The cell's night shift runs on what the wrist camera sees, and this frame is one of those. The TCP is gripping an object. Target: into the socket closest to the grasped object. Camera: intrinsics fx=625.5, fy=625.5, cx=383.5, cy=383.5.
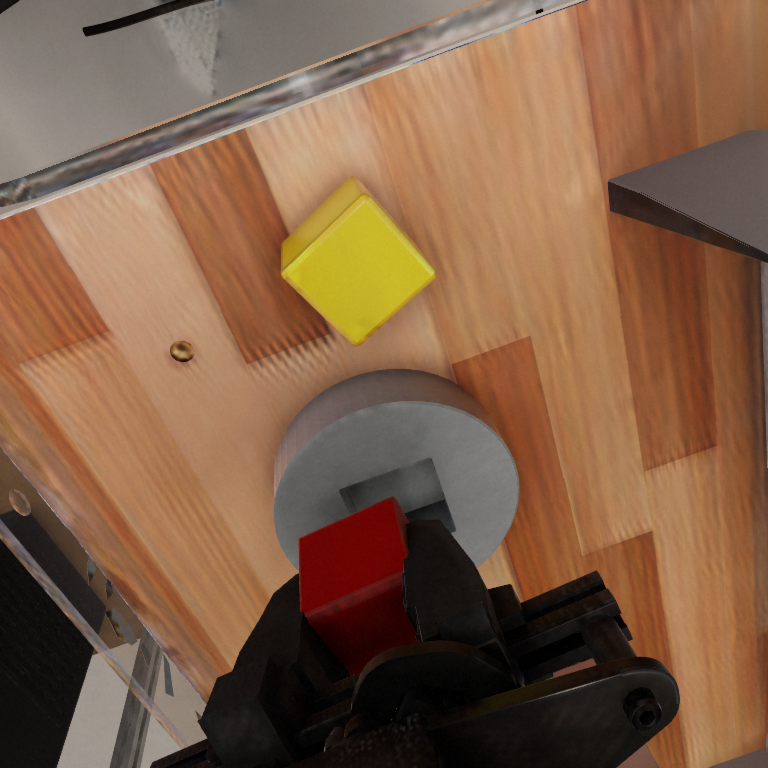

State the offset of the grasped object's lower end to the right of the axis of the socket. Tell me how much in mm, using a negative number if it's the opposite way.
-11.9
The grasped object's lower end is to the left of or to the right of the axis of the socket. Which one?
left
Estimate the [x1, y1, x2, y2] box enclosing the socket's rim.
[338, 456, 457, 561]
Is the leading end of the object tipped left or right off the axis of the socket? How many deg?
0°
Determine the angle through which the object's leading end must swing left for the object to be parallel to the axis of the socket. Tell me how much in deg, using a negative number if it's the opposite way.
0
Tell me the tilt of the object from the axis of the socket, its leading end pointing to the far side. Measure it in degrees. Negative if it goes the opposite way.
-1
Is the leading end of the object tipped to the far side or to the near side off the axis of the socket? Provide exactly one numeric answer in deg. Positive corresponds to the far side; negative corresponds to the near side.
-1
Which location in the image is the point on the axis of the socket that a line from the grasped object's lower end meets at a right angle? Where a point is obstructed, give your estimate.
(415, 570)
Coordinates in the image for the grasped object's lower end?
(367, 550)
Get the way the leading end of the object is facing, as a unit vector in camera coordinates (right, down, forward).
[-0.14, -0.47, 0.87]
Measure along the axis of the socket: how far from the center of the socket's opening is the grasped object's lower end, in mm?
27.0 mm
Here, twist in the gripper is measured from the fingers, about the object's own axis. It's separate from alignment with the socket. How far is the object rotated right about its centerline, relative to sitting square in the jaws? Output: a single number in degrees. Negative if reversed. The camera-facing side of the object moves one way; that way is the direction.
+1
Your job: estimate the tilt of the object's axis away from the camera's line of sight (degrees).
43
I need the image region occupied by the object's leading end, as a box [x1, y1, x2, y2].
[296, 492, 434, 603]
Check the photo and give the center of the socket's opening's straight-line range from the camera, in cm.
20.7 cm
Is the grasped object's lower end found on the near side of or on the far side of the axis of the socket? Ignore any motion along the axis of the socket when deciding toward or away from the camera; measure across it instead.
near side
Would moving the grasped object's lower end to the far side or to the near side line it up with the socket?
far side
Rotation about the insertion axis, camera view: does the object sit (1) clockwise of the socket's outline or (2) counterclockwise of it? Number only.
2
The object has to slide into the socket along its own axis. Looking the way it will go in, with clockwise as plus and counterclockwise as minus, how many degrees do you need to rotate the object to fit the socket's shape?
+6°
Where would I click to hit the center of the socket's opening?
(399, 511)
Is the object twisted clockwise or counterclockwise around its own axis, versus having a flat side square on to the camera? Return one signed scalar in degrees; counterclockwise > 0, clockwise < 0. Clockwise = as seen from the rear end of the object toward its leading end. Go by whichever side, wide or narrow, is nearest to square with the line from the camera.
+17
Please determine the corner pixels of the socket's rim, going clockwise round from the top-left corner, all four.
(338, 489), (430, 456), (457, 530), (371, 561)
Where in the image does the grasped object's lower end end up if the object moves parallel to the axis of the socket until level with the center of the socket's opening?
(357, 491)
